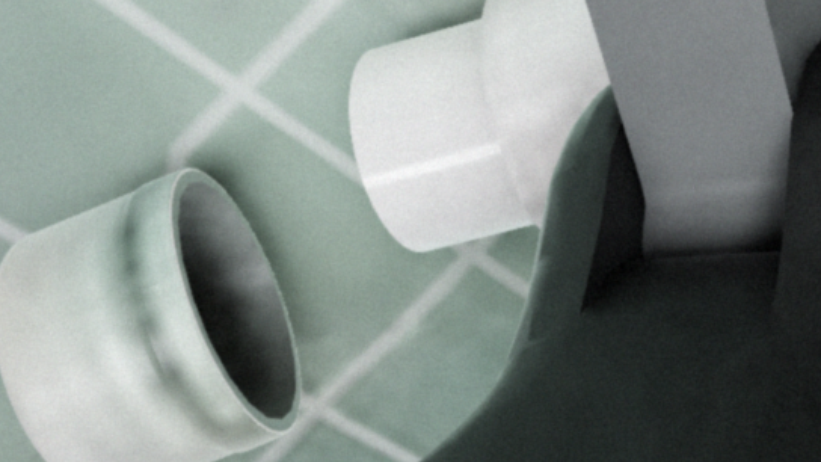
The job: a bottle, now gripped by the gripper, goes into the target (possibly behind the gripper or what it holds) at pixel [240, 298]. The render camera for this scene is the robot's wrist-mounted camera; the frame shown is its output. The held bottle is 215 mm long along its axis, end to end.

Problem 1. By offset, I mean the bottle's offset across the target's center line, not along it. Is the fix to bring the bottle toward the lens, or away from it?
Toward the lens, 8.2 mm.

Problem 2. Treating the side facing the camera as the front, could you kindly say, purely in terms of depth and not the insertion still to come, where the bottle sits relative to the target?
Behind it

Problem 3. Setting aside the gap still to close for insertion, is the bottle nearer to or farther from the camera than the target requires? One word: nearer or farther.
farther

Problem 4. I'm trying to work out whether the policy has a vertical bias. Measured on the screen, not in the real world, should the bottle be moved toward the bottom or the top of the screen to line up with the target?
Bottom

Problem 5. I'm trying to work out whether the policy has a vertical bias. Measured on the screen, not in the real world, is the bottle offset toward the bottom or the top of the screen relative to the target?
Top

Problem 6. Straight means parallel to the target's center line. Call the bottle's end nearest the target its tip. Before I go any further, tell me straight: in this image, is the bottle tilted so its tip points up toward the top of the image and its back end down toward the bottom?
Yes

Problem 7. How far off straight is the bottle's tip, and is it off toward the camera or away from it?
16°, away from the camera

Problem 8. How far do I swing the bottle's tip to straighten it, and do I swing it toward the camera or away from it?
16°, toward the camera
